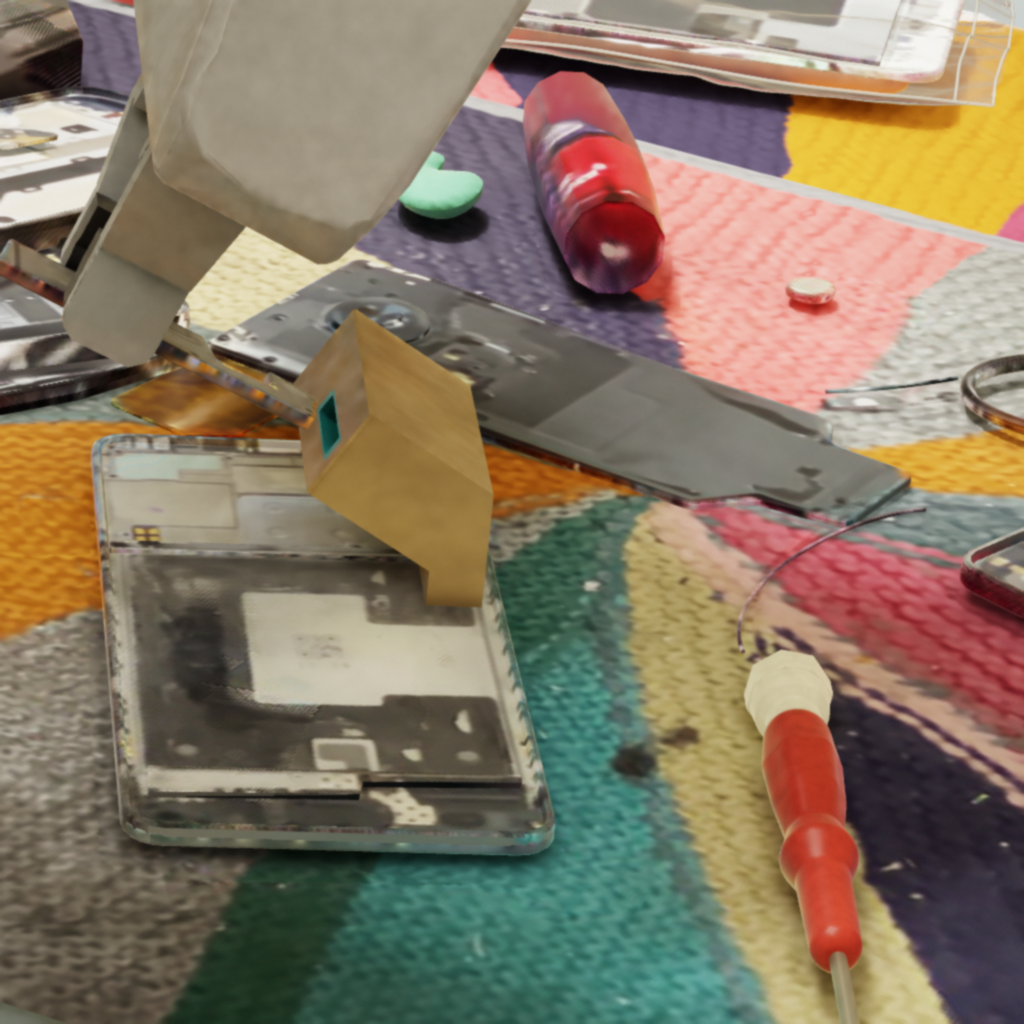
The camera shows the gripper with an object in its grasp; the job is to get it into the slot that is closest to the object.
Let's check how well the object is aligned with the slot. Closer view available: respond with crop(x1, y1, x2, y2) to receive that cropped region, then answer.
crop(90, 230, 380, 520)
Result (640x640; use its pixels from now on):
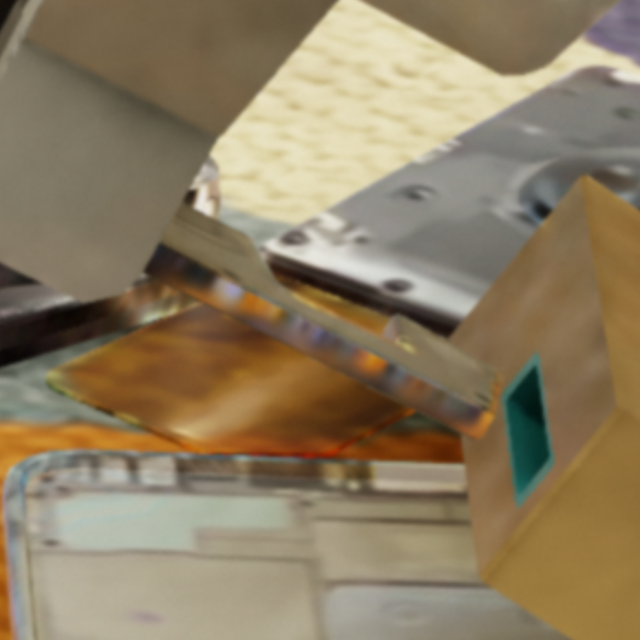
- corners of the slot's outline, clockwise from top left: (536, 363), (549, 458), (518, 496), (505, 400)
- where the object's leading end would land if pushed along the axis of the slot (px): (541, 438)

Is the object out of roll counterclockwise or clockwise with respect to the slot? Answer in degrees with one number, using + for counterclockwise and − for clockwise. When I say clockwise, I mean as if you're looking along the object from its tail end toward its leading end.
7.2

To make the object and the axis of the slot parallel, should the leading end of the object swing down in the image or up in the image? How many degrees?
down, 5.9 degrees

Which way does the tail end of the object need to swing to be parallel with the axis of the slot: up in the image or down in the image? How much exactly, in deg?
up, 5.9 degrees
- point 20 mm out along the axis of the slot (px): (338, 305)
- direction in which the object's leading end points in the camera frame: [0.86, 0.45, 0.23]
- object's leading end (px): (499, 410)

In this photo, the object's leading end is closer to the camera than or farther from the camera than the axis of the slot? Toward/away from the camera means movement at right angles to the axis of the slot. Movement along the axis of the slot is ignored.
closer

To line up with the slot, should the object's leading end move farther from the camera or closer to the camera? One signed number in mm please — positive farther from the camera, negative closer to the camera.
5

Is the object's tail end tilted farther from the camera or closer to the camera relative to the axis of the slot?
farther

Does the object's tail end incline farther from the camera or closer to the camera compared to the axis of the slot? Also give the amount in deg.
farther, 7.0 degrees
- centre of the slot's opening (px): (527, 429)
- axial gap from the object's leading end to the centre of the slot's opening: 4 mm
